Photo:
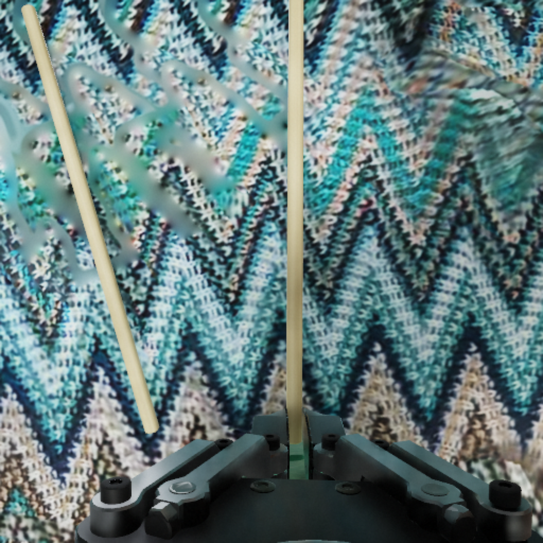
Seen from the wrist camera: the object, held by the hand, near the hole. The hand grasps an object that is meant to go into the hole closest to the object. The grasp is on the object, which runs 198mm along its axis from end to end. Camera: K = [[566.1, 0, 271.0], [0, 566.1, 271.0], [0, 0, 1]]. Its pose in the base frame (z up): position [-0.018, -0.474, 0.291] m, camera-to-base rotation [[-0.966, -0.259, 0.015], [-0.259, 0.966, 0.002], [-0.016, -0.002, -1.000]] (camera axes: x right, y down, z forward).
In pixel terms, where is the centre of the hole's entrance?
[295, 457]
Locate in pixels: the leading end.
[294, 443]
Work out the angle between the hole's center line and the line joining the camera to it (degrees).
72°
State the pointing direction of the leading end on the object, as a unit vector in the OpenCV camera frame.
[-0.01, 1.00, -0.06]
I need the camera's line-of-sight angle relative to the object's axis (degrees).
77°
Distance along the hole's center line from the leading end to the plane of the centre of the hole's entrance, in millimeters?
5 mm
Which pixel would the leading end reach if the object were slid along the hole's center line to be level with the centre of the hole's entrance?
[294, 455]
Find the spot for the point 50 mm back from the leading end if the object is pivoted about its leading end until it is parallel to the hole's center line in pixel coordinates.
[284, 316]
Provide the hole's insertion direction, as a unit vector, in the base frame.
[-0.33, 0.94, 0.00]
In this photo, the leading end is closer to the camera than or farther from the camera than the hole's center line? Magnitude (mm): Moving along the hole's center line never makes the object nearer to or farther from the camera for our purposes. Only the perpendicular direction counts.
Farther, 3 mm
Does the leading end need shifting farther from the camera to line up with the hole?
No
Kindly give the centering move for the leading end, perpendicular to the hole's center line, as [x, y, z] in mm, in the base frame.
[0.0, 0.0, 3.2]
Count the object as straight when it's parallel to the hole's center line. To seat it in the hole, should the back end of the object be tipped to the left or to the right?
left
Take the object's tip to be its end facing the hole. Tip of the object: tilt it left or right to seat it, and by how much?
Right by 5°
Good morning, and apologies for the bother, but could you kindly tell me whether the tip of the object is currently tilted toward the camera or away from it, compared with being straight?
Toward
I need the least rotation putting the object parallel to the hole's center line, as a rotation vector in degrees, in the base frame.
[-3, -1, 5]
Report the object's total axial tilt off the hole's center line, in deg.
6°
